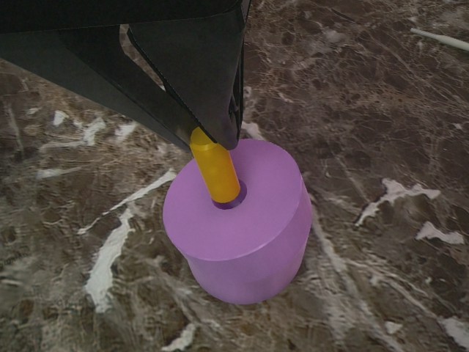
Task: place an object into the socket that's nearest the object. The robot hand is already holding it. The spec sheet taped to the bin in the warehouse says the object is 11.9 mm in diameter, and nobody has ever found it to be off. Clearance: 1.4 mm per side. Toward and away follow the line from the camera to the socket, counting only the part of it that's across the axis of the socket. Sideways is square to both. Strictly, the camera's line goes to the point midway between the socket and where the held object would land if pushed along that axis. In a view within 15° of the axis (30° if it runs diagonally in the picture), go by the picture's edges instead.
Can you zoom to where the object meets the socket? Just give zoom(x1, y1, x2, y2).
zoom(140, 90, 280, 230)
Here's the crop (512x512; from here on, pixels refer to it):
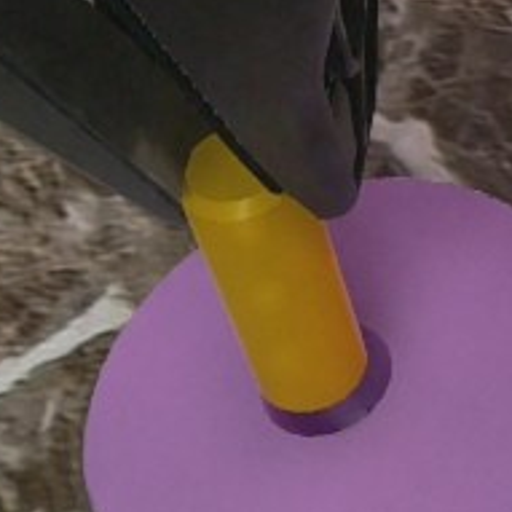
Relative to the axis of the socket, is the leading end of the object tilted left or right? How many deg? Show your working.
Leading end at (313,371)
30 mm back along its center line: (241,177)
If it were straight, that would be at (203,184)
The difference has a component of 36.0 px right
At about 10.93 px/mm, that's 36.0 / 10.93 = 3.3 mm
Its back end leans asin(3.3 / 30) = 6° that way, so its leading end points left
So: left, 6 deg
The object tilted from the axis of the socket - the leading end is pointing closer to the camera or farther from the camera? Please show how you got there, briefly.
If it were straight, the object would be seen about 42° from end-on
It's seen about 39° from end-on
Its back end leans 42 - 39 = 3° closer to the camera, so its leading end points farther from the camera
So: farther
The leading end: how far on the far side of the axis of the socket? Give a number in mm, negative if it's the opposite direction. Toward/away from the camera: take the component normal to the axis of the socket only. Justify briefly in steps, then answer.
Leading end at (313,371), socket at (326,378)
Gap along the axis ≈ 3.9 mm
Pushed straight in, it lands at (325,392)
Its miss has a component of 11.9 px closer to the camera
Scale that way ≈ 7.08 px/mm
Offset = 11.9 / 7.08 = 1.7 mm
So: -1.7
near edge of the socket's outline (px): (353,425)
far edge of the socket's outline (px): (300,334)
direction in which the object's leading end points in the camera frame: [0.20, 0.61, 0.76]
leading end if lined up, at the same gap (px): (313,357)
